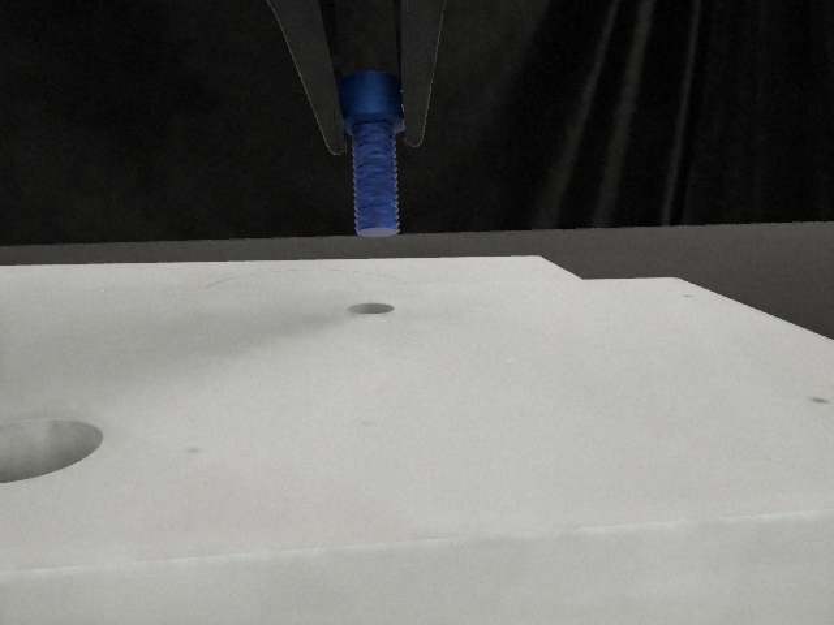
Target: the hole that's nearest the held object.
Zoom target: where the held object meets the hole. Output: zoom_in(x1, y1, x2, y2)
zoom_in(180, 90, 500, 410)
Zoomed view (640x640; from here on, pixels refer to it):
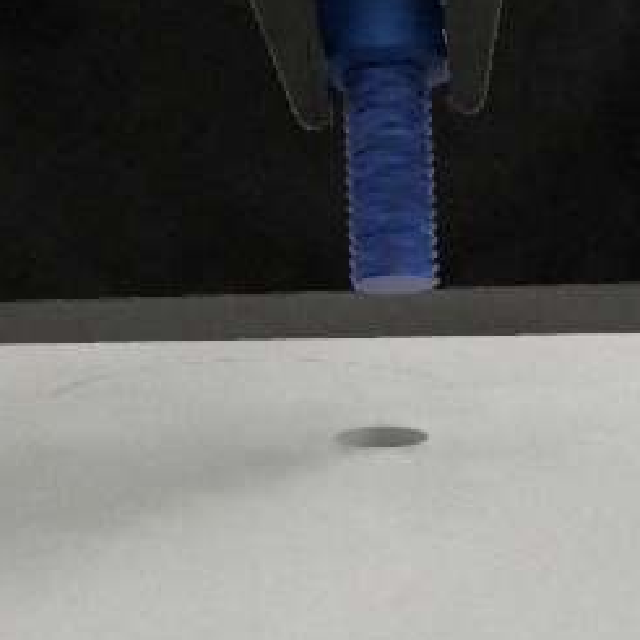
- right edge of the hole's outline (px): (428, 435)
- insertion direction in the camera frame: [-0.01, 0.97, 0.24]
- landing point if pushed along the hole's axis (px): (395, 447)

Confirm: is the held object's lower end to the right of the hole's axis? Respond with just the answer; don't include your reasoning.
yes
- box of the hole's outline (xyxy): [334, 425, 428, 447]
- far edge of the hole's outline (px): (381, 425)

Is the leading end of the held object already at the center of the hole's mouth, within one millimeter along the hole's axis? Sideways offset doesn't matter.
no

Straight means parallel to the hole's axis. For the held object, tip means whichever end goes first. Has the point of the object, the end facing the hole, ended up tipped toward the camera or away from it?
Toward the camera
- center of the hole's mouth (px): (381, 435)
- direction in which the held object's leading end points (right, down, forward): [0.05, 0.99, -0.12]

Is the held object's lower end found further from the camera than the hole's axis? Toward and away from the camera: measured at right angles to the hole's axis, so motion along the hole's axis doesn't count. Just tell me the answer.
no

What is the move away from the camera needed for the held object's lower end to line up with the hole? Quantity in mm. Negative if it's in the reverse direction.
4.6
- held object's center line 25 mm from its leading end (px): (384, 23)
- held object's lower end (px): (394, 285)
